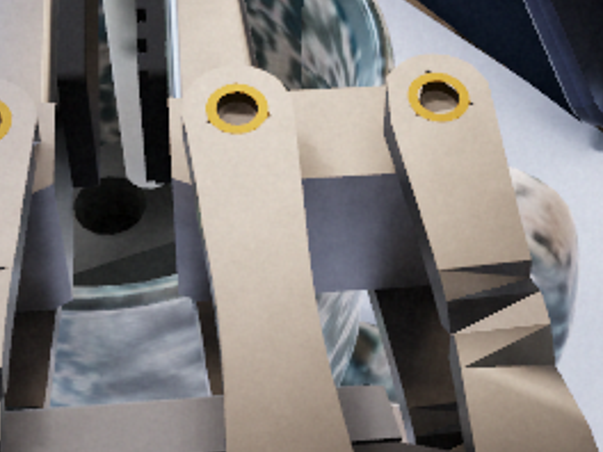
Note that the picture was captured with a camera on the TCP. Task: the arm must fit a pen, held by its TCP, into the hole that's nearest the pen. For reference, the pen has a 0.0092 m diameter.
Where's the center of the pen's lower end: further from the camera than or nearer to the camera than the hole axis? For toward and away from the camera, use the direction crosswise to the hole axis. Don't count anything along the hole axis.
further

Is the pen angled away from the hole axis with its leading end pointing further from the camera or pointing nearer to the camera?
further

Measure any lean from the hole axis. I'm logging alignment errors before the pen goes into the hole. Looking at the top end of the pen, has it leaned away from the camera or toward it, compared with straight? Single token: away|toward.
toward

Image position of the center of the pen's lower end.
(150, 174)

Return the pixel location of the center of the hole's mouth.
(109, 205)

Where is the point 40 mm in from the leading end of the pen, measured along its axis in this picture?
(135, 35)

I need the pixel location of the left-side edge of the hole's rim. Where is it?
(73, 210)

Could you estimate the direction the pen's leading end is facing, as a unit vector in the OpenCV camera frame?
[0.00, 0.69, 0.73]

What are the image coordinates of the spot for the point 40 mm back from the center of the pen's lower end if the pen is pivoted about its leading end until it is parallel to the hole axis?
(133, 23)

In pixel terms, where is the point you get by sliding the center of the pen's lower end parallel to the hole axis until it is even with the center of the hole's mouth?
(151, 180)
